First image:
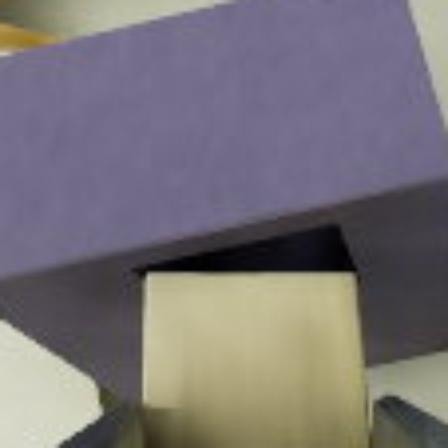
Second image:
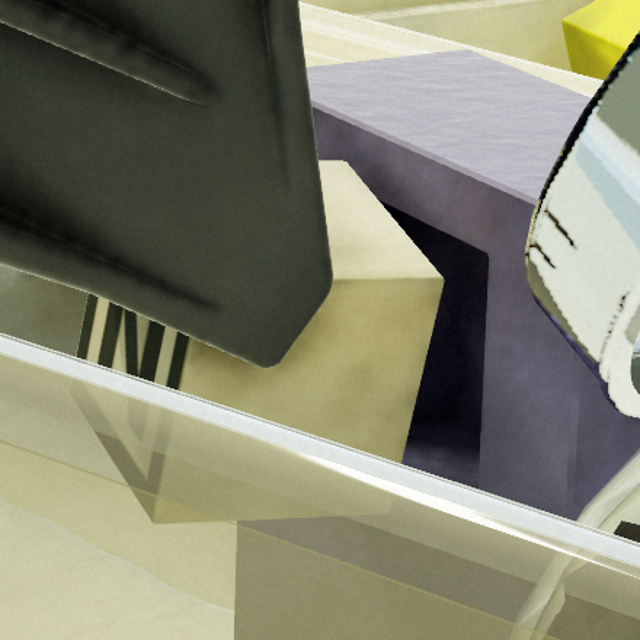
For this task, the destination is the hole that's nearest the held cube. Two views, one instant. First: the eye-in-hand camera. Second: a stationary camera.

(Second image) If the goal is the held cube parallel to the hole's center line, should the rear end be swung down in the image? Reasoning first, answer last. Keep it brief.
Leading end at (369, 335)
20 mm back along its center line: (209, 338)
If it were straight, that would be at (218, 359)
The difference has a component of 22.9 px up in the image
At about 8.88 px/mm, that's 22.9 / 8.88 = 2.6 mm
Its rear end leans asin(2.6 / 20) = 7° that way, so its leading end points down in the image
Answer: yes

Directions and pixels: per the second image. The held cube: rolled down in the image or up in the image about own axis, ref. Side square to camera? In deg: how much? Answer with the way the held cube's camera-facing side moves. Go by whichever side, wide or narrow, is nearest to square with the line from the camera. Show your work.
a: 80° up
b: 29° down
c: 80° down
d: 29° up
Across its leading end, its midline runs from (342, 450) to (396, 216)
Square to the camera, that would run from (371, 469) to (366, 202)
So it's rolled about 29° down in the image
Answer: b

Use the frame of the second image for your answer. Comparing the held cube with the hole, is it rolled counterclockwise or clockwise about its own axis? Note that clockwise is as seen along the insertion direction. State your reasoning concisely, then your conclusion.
Across its leading end, its midline runs from (342, 450) to (396, 216)
Matched to the hole, that would run from (353, 462) to (384, 206)
So it's rolled about 12° clockwise
Answer: clockwise

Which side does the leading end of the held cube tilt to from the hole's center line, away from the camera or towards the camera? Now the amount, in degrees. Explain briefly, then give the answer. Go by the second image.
Leading end at (369, 335)
20 mm back along its center line: (209, 338)
If it were straight, that would be at (218, 359)
The difference has a component of 7.5 px away from the camera
At about 4.29 px/mm, that's 7.5 / 4.29 = 1.7 mm
Its rear end leans asin(1.7 / 20) = 5° that way, so its leading end points towards the camera
Answer: 5° towards
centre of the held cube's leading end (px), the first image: (249, 309)
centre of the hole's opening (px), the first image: (253, 275)
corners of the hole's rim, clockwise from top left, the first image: (131, 268), (338, 222), (361, 281), (182, 320)
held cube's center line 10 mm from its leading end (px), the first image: (250, 385)
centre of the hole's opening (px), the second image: (410, 348)
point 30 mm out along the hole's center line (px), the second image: (185, 386)
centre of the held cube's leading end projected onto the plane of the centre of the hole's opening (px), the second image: (405, 329)
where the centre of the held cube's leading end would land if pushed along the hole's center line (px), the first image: (243, 273)
